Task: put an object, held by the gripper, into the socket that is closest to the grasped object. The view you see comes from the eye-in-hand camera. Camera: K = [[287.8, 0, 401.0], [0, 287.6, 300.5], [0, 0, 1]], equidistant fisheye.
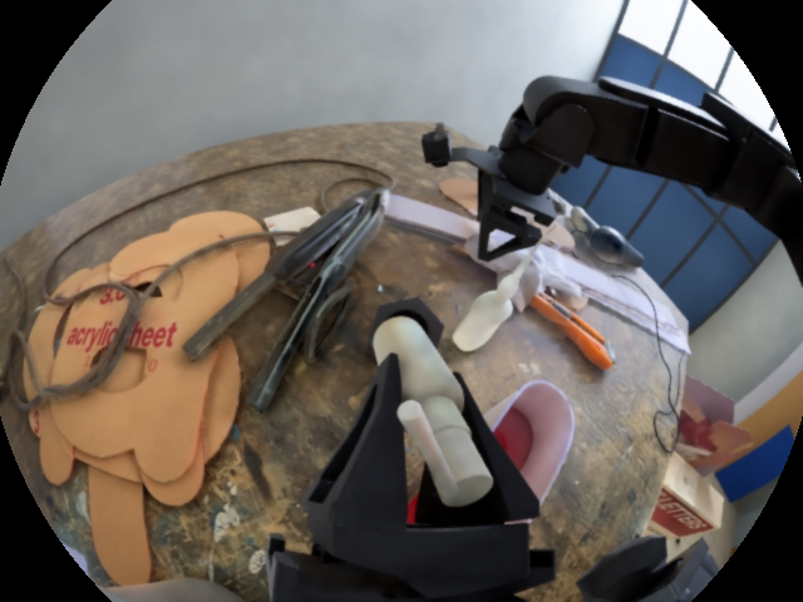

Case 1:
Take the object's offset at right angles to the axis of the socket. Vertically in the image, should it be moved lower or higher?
Higher

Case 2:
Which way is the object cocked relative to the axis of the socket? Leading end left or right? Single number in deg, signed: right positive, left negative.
-8

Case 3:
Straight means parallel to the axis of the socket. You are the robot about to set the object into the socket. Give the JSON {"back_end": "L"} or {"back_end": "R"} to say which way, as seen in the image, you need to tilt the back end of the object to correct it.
{"back_end": "L"}

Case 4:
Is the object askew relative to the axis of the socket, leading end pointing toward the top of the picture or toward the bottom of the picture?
Up

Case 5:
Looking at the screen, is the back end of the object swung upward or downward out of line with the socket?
downward

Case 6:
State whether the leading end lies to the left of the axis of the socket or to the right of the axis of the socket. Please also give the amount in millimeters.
6.0 mm left

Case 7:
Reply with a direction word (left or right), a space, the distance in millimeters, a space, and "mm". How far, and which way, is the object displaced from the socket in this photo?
left 6.0 mm

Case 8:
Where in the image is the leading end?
(398, 339)

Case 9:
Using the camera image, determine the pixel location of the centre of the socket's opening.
(406, 334)

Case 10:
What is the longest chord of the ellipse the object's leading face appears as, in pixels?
51

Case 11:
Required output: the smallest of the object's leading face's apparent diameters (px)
45

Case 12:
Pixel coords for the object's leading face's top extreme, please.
(400, 315)

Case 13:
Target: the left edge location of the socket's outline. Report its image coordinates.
(381, 334)

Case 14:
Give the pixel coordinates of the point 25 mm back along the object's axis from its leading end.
(406, 358)

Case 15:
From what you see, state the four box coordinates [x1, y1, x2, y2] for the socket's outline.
[381, 309, 430, 358]

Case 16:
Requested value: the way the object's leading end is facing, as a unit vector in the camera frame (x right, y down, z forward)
[-0.19, -0.29, 0.94]

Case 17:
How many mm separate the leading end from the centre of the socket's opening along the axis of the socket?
Unclear from nearly end-on: about 0 to 21 mm. A look from the side would settle it.

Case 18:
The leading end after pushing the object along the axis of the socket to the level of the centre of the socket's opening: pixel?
(397, 337)

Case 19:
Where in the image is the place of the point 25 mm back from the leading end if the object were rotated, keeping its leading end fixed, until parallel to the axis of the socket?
(400, 345)
